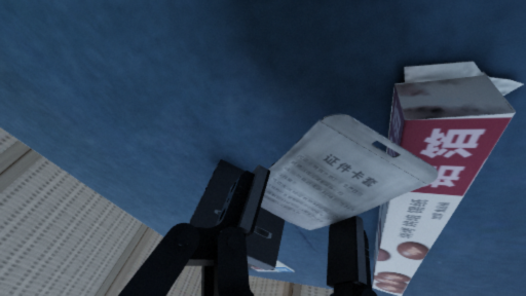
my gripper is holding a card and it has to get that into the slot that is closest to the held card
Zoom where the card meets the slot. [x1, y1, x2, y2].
[150, 16, 430, 296]
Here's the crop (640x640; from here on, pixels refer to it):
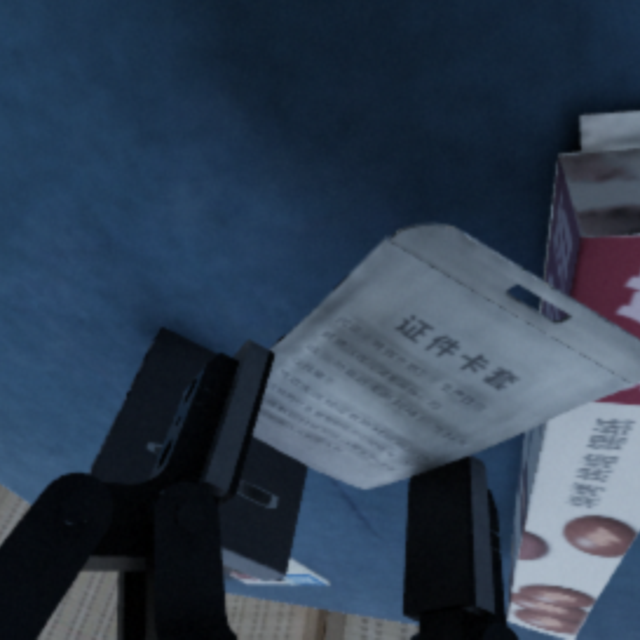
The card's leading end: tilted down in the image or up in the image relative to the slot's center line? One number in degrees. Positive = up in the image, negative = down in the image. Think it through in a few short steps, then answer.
Leading end at [289, 453]
50 mm back along its center line: [387, 392]
If it were straight, that would be at [388, 389]
The difference has a component of 3.4 px down in the image
At about 3.95 px/mm, that's 3.4 / 3.95 = 0.9 mm
Its tail end leans asin(0.9 / 50) = 1° that way, so its leading end points up in the image
Final answer: 1
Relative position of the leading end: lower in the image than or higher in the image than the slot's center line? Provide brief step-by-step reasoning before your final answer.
Leading end at [289, 453], slot at [214, 475]
Gap along the axis ≈ 87.7 mm
Pushed straight in, it lands at [195, 515]
Its miss has a component of 42.6 px down in the image
Scale that way ≈ 2.33 px/mm
Offset = 42.6 / 2.33 = 18.3 mm
Final answer: Lower
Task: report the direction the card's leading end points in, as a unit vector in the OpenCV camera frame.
[-0.42, 0.51, 0.76]
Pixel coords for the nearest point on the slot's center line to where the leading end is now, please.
[308, 402]
